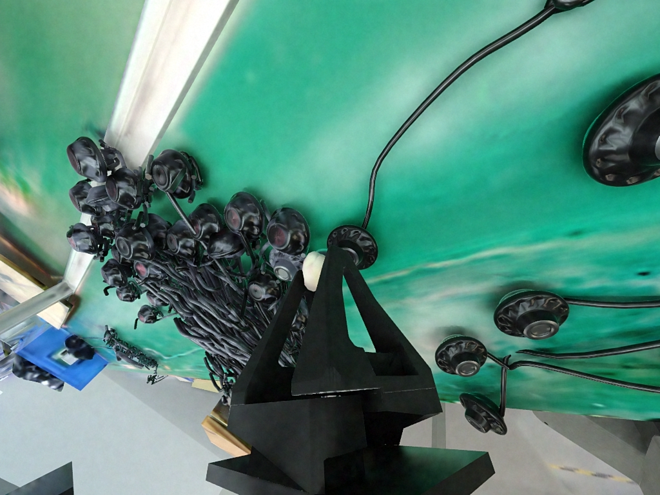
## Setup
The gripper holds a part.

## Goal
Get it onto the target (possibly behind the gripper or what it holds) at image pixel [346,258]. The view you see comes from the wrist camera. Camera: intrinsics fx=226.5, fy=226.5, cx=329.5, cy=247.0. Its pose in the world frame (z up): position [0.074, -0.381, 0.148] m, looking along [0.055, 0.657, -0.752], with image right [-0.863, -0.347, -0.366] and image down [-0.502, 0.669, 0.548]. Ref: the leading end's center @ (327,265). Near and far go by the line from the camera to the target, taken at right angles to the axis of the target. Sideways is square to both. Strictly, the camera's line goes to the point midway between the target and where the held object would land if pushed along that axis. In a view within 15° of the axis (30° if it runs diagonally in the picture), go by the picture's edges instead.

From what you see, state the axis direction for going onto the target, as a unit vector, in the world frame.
[0.00, 0.00, -1.00]
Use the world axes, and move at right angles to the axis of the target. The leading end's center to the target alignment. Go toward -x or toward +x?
-x
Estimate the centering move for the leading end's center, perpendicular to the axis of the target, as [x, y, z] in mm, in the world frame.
[-8.7, 1.2, 0.0]
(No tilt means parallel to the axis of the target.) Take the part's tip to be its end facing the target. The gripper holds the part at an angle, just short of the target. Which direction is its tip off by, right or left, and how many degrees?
Right, 7.5 degrees
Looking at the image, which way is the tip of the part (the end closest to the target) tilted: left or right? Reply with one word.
right
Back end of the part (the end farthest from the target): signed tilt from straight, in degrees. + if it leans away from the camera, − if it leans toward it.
-5.4°
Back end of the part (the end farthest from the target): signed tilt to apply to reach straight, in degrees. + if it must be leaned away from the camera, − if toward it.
5.4°
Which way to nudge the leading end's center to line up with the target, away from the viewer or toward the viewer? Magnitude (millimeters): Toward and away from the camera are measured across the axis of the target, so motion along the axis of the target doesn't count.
away, 1.3 mm
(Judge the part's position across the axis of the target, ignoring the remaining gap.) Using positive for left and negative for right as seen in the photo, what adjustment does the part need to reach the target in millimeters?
-8.7 mm
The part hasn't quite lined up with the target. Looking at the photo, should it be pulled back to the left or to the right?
It should be pulled back to the right.
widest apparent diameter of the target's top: 25 px
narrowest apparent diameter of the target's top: 19 px
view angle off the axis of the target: 41.4°
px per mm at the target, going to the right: 1.4
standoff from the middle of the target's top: 17.3 mm
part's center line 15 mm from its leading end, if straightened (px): (318,280)
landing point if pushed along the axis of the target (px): (336,251)
